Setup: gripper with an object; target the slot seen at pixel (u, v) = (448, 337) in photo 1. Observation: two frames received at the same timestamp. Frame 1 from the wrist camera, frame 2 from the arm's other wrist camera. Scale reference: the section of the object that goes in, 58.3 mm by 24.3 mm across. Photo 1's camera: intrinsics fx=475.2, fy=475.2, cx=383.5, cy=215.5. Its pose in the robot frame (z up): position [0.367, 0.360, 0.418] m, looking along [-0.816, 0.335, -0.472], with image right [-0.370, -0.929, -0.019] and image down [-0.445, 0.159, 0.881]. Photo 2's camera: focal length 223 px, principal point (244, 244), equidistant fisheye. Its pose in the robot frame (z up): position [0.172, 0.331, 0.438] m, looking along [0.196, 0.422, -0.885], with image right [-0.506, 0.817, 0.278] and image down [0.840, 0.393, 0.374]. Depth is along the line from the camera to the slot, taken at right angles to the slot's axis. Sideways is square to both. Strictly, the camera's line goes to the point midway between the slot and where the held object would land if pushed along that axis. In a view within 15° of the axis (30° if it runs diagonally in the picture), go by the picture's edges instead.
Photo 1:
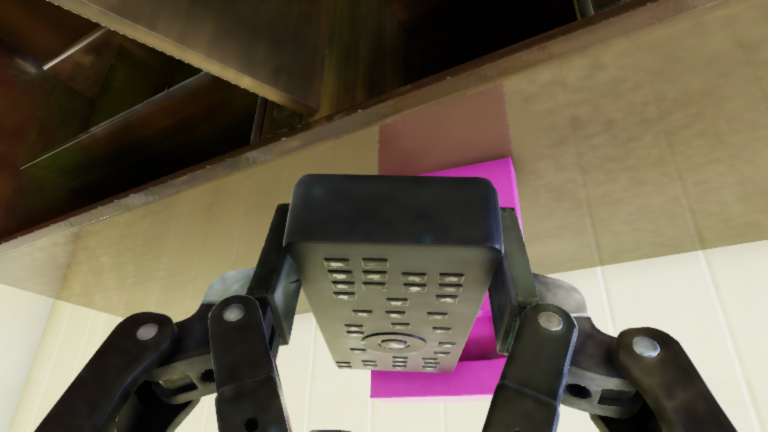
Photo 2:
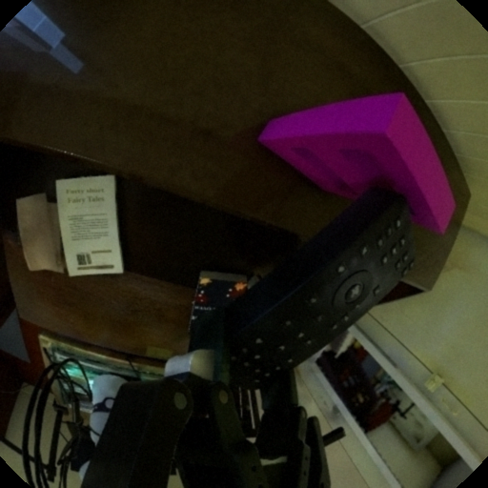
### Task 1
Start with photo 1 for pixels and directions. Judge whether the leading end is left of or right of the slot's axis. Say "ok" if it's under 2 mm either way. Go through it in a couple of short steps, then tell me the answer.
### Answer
Leading end at (395, 349), slot at (448, 337)
Gap along the axis ≈ 10.2 mm
Pushed straight in, it lands at (402, 353)
Its miss has a component of 46.8 px left
Scale that way ≈ 1.85 px/mm
Offset = 46.8 / 1.85 = 25.3 mm
So: left
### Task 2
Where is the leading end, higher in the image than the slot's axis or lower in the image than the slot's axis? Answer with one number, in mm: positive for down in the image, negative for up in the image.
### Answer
+6.1
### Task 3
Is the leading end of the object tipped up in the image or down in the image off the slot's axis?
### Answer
down
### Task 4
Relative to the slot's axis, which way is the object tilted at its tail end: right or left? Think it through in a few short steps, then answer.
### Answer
Leading end at (395, 349)
50 mm back along its center line: (394, 315)
If it were straight, that would be at (353, 323)
The difference has a component of 38.3 px right
At about 2.21 px/mm, that's 38.3 / 2.21 = 17.3 mm
Its tail end leans asin(17.3 / 50) = 20° that way, so its leading end points left
So: right
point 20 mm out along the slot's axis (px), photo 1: (437, 327)
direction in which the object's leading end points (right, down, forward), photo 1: [0.02, 0.52, 0.85]
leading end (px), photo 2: (399, 224)
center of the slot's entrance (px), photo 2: (381, 183)
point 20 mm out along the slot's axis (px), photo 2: (364, 214)
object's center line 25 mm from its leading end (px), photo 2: (372, 251)
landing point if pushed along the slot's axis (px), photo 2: (407, 210)
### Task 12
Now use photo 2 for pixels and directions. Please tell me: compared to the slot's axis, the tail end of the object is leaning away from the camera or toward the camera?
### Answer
toward
